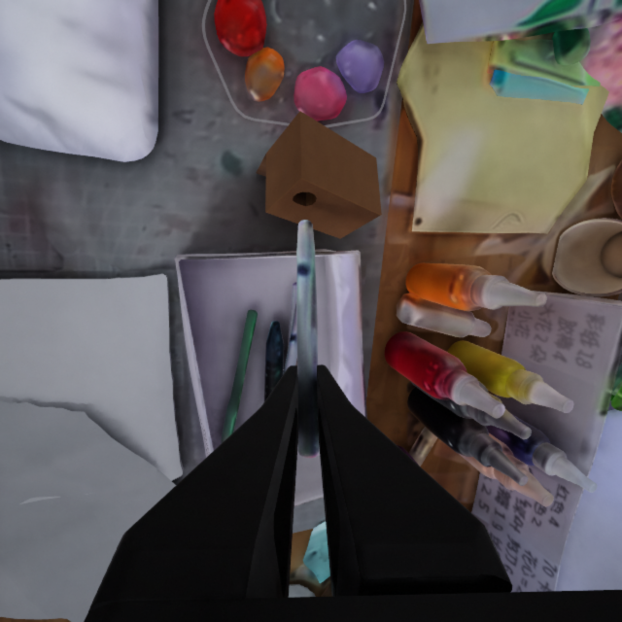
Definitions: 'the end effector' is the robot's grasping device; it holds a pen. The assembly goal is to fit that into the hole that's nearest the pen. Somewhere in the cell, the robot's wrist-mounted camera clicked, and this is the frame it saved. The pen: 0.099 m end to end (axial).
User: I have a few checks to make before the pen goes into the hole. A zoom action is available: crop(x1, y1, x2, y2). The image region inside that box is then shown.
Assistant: crop(250, 150, 380, 280)
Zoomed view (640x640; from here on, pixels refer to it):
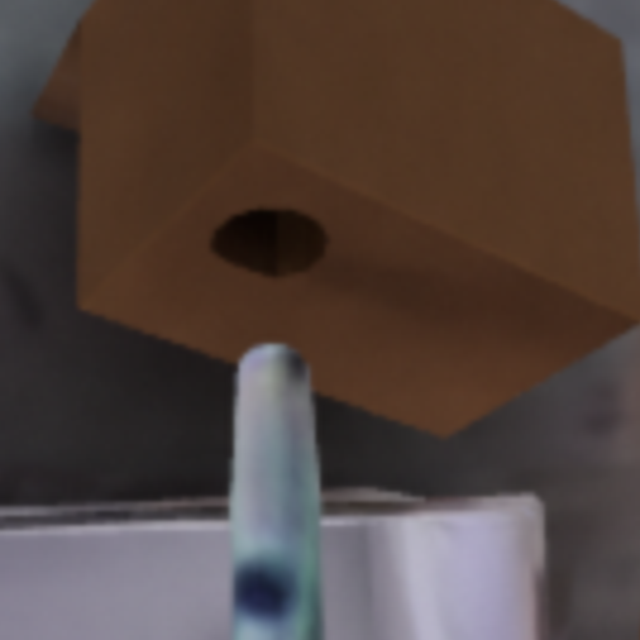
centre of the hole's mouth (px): [269, 244]
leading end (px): [272, 355]
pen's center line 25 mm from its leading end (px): [277, 597]
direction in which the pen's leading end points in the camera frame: [-0.02, -0.95, 0.31]
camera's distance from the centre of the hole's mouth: 15.4 cm
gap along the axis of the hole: 12.0 mm
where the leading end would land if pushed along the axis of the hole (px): [270, 243]
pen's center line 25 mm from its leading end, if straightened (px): [279, 605]

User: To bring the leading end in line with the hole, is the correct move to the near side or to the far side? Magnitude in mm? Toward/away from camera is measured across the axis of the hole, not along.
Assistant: far side, 0.2 mm

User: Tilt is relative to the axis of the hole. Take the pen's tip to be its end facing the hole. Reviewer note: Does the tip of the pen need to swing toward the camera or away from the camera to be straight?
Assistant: The tip needs to swing 4° toward the camera.

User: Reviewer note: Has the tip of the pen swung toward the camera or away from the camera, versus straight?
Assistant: The tip has swung 4° away from the camera.

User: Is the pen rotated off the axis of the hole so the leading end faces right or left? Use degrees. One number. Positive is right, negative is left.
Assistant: 0
